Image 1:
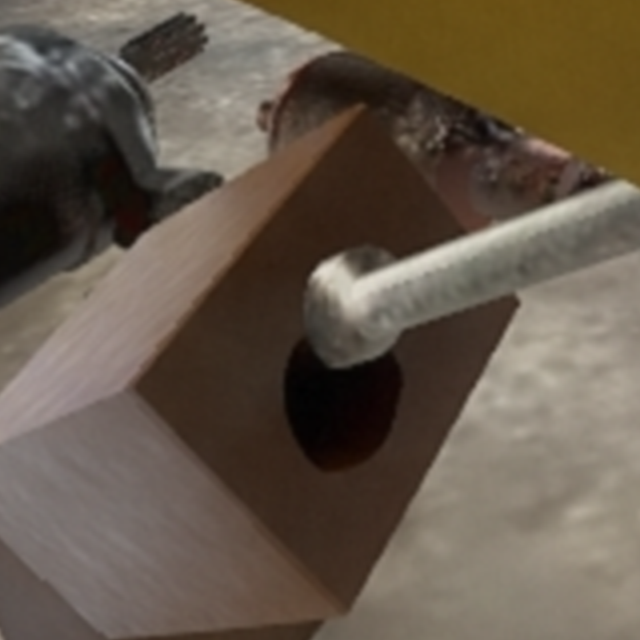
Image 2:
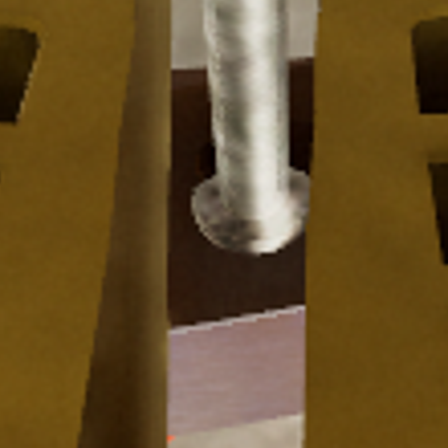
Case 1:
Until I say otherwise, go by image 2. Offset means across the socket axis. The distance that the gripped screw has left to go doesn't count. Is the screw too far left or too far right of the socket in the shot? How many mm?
Left, 1.8 mm
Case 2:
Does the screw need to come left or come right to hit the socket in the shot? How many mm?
Right, 1.8 mm
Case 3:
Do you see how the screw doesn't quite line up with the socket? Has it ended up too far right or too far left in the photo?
It's ended up too far left.
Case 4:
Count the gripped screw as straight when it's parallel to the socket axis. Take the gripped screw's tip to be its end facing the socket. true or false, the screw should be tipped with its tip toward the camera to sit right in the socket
false
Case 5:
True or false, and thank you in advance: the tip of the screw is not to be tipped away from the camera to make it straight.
False
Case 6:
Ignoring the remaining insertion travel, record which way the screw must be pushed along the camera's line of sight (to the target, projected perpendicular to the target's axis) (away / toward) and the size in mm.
Away, 5.3 mm
